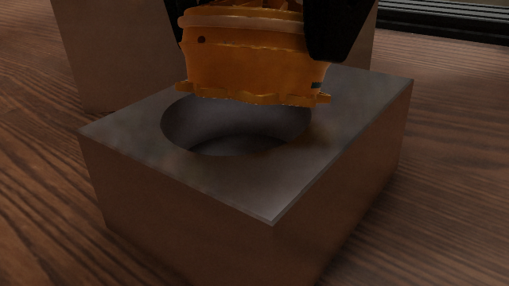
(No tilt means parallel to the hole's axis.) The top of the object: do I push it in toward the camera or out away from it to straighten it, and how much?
In toward the camera, 17 degrees

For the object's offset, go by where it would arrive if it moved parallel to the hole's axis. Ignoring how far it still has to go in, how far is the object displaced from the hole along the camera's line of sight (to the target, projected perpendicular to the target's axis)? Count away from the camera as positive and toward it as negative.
-3.9 mm

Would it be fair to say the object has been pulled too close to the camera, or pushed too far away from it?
pulled

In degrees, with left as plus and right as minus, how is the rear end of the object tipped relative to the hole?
-8°

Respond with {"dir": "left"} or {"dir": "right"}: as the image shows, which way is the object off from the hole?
{"dir": "right"}
